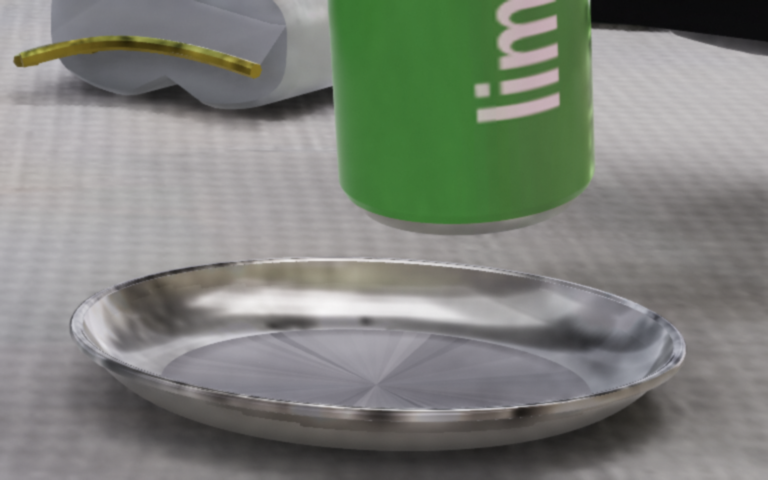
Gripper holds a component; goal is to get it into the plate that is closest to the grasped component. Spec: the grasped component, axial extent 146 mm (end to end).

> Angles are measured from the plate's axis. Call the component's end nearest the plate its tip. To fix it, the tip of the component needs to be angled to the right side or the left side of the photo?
It needs to be angled to the left side.
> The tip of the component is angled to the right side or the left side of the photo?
It is angled to the right side.
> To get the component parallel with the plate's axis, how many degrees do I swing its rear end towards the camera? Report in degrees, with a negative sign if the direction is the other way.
-9
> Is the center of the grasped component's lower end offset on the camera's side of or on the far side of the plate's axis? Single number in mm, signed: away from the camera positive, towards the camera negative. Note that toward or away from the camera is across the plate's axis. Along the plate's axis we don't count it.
11
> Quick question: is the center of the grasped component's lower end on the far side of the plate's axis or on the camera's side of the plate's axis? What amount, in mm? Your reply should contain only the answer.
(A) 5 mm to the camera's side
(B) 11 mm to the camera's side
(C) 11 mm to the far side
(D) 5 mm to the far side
C
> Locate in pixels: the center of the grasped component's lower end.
(467, 197)
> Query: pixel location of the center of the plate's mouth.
(378, 326)
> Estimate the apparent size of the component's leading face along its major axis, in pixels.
227 px
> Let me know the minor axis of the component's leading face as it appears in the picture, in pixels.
78 px
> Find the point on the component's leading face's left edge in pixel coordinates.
(354, 201)
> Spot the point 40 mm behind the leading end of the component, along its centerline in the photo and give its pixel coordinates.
(459, 24)
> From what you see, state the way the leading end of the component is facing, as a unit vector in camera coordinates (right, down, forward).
[0.05, 0.93, 0.36]
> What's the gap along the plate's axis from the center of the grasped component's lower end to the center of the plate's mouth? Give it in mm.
28 mm
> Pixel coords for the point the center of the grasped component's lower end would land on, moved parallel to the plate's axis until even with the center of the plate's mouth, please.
(461, 318)
